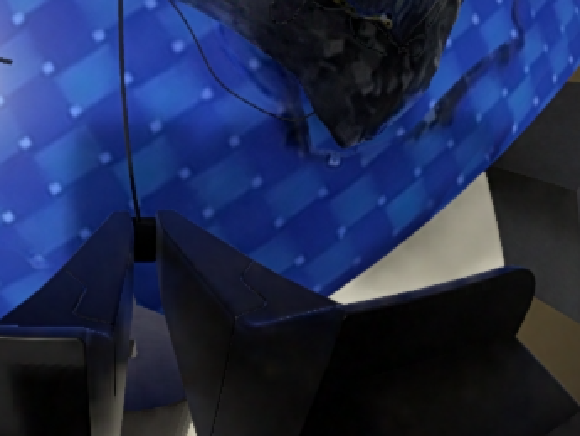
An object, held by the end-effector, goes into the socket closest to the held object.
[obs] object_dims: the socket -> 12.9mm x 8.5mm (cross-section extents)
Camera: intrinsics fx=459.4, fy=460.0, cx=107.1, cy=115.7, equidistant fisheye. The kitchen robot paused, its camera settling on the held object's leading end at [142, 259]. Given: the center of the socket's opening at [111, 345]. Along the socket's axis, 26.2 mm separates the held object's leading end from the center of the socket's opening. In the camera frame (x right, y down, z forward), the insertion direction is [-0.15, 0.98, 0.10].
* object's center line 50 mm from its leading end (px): [145, 49]
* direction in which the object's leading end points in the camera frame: [0.02, 0.95, 0.32]
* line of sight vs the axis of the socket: 56°
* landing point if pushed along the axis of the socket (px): [124, 347]
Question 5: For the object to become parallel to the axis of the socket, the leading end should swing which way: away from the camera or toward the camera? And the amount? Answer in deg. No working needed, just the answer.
toward, 14°
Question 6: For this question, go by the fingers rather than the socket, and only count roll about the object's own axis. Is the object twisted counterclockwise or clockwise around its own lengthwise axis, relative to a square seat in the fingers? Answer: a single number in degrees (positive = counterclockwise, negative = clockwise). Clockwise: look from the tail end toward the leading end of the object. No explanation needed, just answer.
-5
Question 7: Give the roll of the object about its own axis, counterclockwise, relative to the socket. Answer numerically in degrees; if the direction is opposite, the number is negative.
-4
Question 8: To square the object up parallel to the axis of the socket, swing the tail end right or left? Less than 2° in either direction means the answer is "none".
right
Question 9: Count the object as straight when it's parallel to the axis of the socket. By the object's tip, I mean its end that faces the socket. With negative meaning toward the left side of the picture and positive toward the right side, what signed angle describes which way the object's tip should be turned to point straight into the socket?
-8°
